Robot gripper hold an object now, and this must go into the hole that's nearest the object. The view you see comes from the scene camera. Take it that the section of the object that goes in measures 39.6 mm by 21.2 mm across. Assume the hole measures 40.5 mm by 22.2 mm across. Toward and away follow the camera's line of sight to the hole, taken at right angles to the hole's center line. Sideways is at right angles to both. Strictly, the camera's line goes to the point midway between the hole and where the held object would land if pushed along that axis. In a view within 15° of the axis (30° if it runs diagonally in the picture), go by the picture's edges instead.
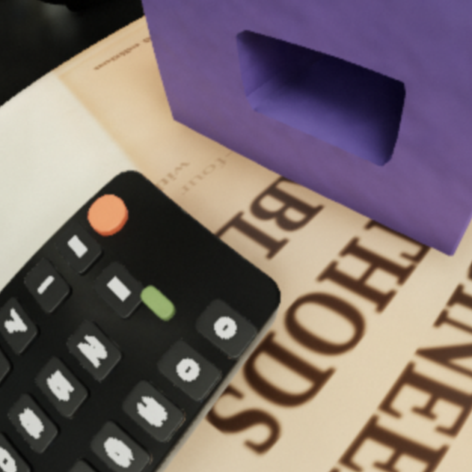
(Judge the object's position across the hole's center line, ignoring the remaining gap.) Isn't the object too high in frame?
No
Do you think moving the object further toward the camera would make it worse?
No
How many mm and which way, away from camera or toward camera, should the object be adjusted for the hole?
11.6 mm toward the camera.
